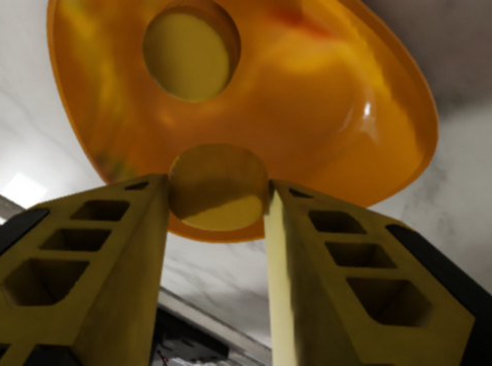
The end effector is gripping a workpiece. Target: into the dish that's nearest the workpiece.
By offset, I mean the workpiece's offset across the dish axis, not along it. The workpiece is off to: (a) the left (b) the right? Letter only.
b
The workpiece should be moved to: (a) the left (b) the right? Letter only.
a
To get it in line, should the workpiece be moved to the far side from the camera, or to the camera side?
To the camera side, 8 mm.
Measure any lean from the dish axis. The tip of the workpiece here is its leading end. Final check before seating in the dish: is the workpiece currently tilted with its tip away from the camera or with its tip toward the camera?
It is tilted with its tip 6° toward the camera.
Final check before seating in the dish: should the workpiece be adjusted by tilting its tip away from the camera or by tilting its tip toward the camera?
It should be adjusted by tilting its tip 6° away from the camera.
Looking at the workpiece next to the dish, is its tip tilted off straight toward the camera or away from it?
Its tip is tilted off toward the camera.
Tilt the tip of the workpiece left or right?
Right
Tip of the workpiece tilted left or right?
Left
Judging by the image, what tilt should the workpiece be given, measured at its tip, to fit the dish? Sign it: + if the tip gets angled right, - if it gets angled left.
12°
